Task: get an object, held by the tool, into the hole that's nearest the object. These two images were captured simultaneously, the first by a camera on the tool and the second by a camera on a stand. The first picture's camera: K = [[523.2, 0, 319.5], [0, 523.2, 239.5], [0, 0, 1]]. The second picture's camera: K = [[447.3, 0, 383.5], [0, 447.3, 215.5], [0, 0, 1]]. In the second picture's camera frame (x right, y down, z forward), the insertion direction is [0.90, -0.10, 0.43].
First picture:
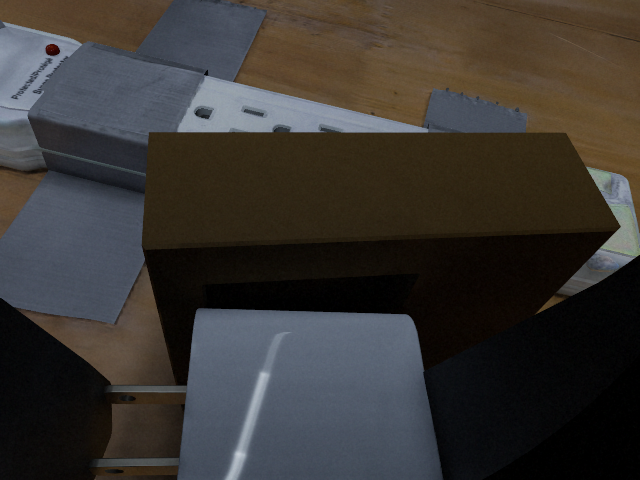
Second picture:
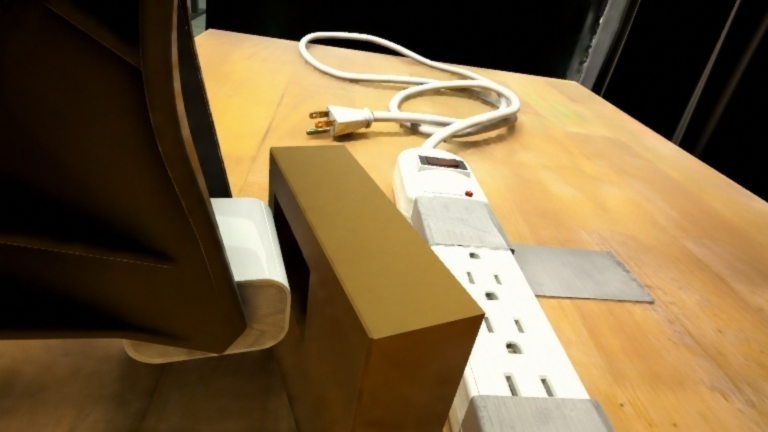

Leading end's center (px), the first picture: (299, 328)
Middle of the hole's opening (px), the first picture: (307, 313)
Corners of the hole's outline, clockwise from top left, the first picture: (201, 284), (420, 273), (387, 335), (207, 348)
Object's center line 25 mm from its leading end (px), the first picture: (302, 451)
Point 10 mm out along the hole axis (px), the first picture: (313, 357)
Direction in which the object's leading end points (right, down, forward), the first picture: [-0.05, -0.80, 0.59]
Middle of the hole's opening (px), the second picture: (288, 262)
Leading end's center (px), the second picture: (279, 266)
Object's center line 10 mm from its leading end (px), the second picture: (247, 269)
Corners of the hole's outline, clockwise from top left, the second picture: (274, 192), (310, 269), (303, 343), (272, 258)
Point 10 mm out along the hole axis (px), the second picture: (255, 267)
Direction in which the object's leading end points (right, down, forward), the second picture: [0.93, -0.03, 0.36]
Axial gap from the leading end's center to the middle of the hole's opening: 2.1 mm
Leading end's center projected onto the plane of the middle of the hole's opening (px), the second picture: (286, 265)
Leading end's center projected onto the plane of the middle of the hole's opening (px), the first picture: (298, 319)

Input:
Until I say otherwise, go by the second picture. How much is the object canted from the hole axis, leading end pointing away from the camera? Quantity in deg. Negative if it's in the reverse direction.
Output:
-4

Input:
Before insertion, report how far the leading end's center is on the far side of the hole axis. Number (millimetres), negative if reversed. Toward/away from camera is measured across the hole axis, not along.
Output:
2.8

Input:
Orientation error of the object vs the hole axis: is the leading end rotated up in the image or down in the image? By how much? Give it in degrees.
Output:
Down, 4°

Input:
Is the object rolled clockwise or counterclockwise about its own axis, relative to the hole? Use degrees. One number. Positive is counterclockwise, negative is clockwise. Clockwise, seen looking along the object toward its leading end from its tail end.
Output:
-1

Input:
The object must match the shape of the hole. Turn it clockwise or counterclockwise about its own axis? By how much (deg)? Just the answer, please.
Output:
Counterclockwise, 1°

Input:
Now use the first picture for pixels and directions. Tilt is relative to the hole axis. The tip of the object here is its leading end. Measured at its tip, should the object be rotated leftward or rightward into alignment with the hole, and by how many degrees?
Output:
Leftward, 5°

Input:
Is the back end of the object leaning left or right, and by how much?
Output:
Left, 5°

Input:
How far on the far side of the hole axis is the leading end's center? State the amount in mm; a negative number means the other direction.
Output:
2.1

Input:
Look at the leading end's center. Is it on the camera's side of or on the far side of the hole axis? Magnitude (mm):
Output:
Far side, 2.1 mm
